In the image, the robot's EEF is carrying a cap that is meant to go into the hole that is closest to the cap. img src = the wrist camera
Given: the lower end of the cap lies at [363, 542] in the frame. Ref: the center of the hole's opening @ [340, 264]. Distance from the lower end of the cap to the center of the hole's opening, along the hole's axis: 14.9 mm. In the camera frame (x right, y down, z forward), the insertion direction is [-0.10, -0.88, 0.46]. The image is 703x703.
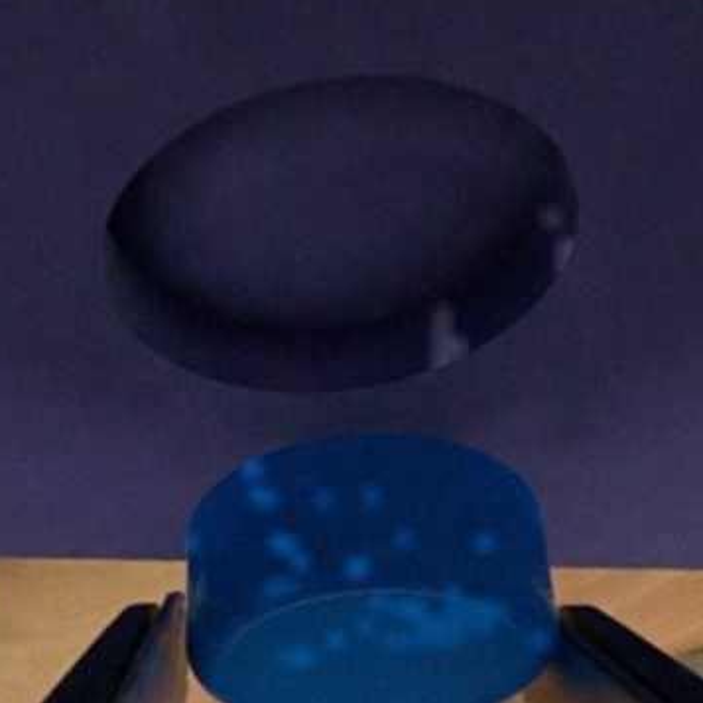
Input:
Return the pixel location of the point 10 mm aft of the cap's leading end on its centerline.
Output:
[371, 646]

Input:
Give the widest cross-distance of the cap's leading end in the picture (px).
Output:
354 px

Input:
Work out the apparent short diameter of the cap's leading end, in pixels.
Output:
195 px

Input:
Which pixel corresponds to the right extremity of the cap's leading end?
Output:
[542, 525]

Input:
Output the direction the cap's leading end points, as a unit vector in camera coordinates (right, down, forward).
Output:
[-0.02, -0.81, 0.59]

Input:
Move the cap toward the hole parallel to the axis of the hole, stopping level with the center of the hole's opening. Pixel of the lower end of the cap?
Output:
[343, 396]

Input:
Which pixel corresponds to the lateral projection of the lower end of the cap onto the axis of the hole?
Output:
[365, 430]

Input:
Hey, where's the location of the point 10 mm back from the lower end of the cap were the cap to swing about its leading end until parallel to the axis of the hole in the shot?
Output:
[378, 652]

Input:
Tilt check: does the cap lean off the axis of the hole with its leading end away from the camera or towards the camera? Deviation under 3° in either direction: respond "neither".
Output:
away

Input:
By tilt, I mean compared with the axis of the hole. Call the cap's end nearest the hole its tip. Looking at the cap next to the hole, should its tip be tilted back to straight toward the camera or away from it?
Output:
Its tip should be tilted back toward the camera.

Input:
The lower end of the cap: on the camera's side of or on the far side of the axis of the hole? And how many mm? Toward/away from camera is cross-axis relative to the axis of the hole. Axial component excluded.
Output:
far side, 19.0 mm

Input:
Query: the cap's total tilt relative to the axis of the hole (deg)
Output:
9.4°
